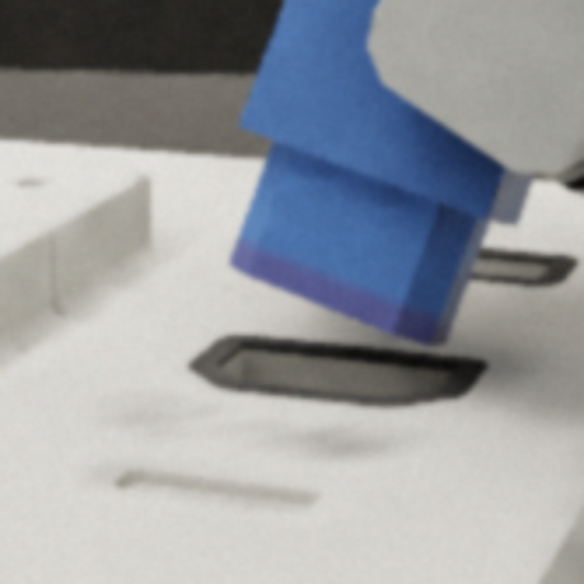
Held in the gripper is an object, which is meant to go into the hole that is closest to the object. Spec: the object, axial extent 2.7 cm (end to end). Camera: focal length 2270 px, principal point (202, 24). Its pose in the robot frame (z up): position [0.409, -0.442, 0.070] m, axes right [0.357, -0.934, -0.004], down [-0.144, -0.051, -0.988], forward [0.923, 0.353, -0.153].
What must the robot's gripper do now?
Swing the object's back end 20° left and 11° toward the camera, pivoting on its leading end. Move the object 0.5 mm toward the camera. Then slide it straight in.
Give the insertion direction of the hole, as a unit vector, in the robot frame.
[0.00, 0.00, -1.00]
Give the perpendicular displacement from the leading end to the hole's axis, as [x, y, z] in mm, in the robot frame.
[-0.5, -0.2, 0.0]
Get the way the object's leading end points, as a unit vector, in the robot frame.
[-0.27, 0.27, -0.92]
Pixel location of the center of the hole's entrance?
(332, 371)
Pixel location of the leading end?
(331, 305)
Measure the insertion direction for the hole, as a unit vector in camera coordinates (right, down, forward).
[0.00, 0.99, 0.15]
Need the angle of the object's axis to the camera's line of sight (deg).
85°
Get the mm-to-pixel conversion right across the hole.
12.5
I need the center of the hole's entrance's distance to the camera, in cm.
18.4 cm
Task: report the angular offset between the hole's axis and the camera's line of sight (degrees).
73°
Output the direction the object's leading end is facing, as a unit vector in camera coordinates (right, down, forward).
[-0.35, 0.94, -0.01]
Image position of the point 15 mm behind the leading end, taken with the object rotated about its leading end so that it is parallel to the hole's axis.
(332, 121)
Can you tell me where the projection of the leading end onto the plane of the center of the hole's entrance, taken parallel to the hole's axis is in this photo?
(331, 369)
